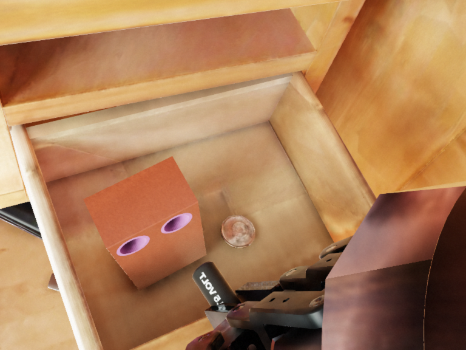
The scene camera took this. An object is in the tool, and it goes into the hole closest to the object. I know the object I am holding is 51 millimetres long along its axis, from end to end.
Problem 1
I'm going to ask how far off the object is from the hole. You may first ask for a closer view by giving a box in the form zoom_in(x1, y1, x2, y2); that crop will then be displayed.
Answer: zoom_in(130, 180, 280, 330)
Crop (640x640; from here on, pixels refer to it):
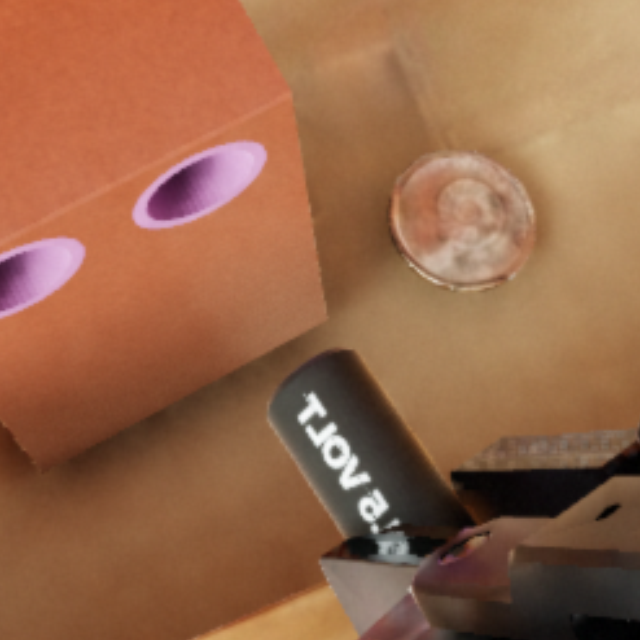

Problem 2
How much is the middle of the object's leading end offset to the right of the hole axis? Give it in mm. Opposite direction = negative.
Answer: 0

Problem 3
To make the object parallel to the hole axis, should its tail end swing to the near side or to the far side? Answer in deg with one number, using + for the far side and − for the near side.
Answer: 2

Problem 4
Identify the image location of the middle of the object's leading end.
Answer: (307, 377)

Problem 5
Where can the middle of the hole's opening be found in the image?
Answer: (200, 185)

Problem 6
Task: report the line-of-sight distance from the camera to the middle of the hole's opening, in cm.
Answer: 25.0 cm

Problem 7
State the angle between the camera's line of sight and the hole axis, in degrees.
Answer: 70°

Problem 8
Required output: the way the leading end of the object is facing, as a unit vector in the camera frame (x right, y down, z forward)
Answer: [-0.58, -0.72, 0.37]

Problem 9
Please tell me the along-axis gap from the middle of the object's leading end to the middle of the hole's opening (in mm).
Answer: 26 mm

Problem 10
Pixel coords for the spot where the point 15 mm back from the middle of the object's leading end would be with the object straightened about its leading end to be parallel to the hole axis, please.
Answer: (372, 497)

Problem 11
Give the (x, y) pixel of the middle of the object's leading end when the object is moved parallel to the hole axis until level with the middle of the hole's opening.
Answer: (202, 184)

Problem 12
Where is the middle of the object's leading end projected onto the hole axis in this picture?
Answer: (305, 379)
